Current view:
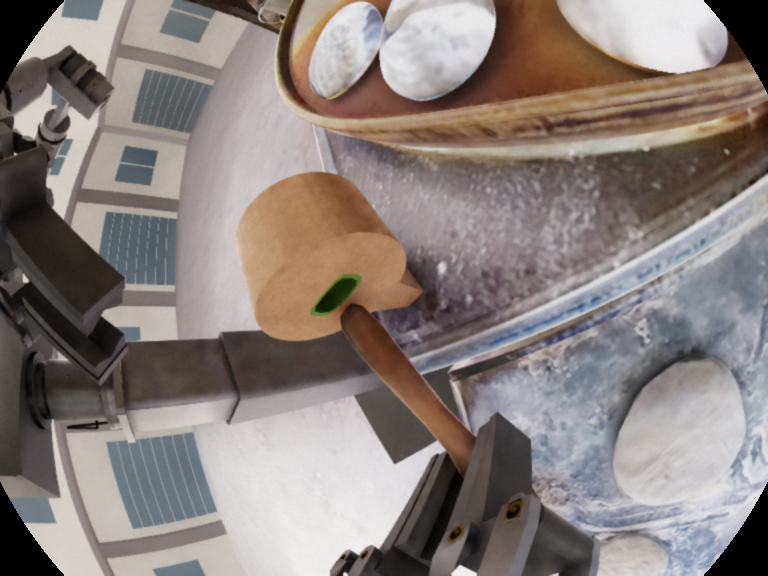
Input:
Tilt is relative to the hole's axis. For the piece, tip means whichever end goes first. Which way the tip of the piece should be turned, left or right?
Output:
It should be turned to the right.
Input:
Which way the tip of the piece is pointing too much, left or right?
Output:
It points too much to the left.
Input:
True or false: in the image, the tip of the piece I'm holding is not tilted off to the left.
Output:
False
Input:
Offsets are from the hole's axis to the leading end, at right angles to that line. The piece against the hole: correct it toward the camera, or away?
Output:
toward the camera
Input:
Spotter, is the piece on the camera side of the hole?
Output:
No
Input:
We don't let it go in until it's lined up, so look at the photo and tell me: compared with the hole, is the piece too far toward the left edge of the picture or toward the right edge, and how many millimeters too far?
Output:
Toward the right edge, 1.4 mm
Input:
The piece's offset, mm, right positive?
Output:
1.4 mm
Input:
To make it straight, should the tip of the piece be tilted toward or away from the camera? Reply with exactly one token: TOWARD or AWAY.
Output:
AWAY
